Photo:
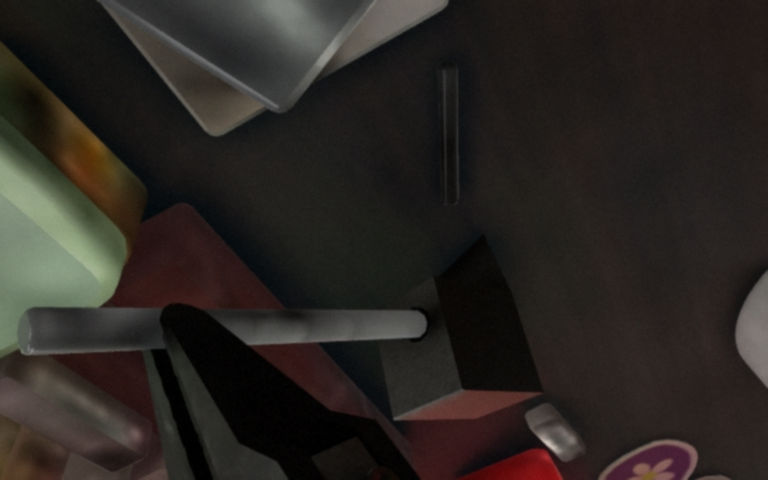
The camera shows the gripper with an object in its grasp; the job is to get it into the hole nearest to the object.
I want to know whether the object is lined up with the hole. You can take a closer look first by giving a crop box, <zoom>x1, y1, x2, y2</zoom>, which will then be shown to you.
<zoom>280, 240, 460, 420</zoom>
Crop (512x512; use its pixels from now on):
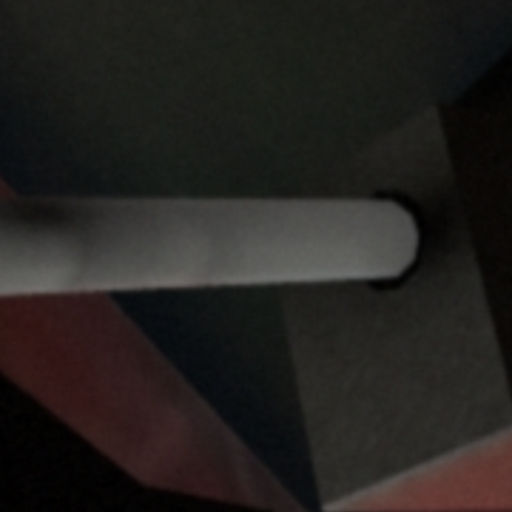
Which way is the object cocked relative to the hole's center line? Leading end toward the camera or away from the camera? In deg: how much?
away, 6°
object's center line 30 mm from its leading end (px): (128, 243)
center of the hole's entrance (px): (387, 239)
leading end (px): (391, 239)
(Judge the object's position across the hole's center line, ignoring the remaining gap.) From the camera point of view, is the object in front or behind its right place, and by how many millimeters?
In front, 2.4 mm
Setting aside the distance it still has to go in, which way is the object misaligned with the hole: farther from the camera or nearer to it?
Nearer
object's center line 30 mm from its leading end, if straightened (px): (104, 200)
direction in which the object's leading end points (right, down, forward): [0.67, 0.10, 0.74]
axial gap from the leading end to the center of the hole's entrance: 2.0 mm
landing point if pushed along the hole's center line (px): (407, 241)
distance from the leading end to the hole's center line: 2.4 mm
